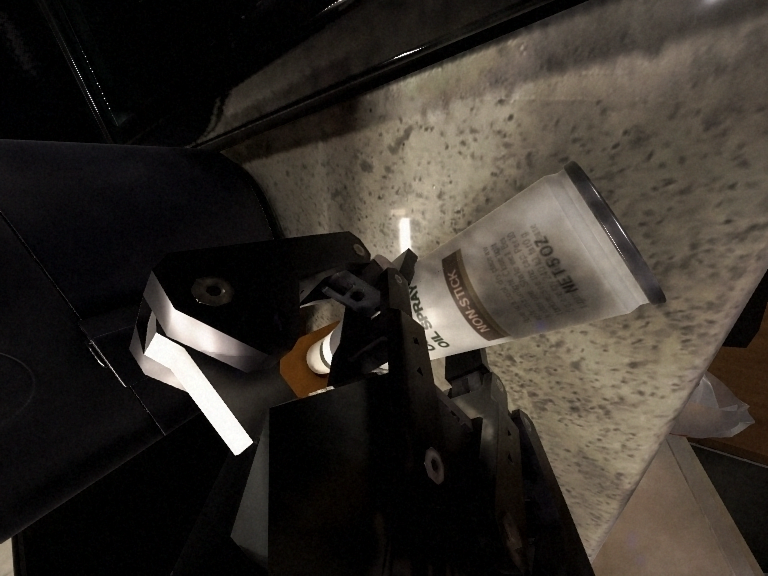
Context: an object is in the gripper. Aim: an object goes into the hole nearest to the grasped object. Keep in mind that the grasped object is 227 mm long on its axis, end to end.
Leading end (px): (320, 358)
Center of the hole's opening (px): (324, 359)
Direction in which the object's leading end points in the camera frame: [-0.61, 0.40, 0.68]
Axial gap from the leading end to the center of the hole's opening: 2.2 mm
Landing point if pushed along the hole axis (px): (319, 358)
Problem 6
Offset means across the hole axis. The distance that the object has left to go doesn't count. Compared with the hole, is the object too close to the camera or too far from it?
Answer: Too close
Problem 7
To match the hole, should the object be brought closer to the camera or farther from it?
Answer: Farther
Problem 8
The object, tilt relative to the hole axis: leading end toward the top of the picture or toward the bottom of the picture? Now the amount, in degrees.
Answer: Up, 1°
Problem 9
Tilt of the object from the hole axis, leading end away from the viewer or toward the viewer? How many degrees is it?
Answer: Away, 3°
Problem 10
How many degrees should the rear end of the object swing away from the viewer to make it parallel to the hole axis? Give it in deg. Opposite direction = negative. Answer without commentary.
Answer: 3
